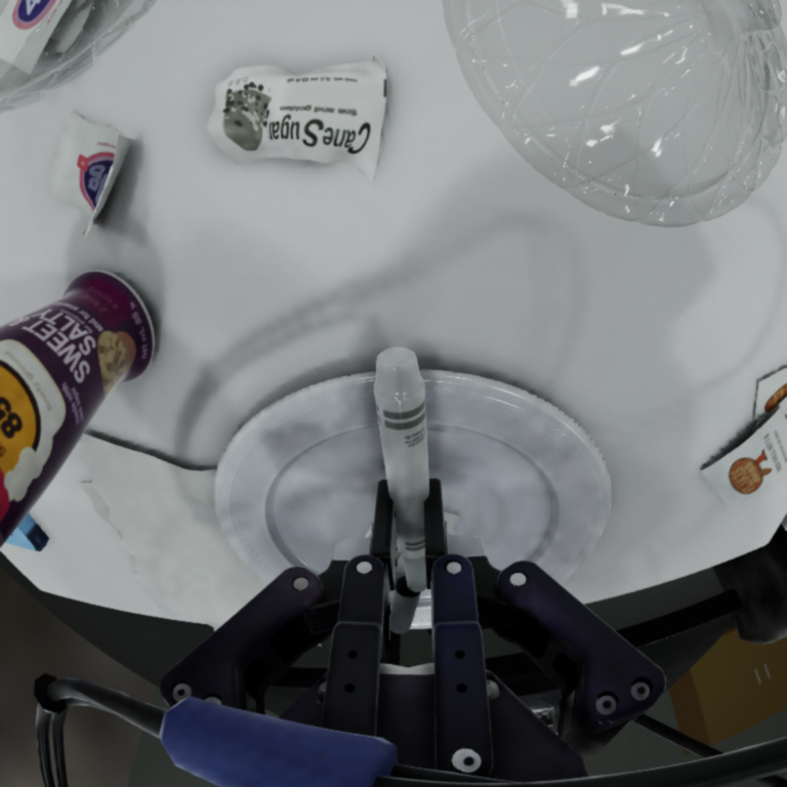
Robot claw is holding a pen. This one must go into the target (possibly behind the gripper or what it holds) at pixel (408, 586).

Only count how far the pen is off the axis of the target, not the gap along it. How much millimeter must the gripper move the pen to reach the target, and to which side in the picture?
4.1 mm to the left
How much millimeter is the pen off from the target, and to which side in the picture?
4.1 mm to the right
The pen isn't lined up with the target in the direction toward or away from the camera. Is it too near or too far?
Too near
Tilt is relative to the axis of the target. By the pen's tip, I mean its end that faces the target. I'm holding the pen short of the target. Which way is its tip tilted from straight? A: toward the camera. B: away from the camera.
B
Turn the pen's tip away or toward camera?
toward
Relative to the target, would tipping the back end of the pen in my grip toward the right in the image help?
Yes
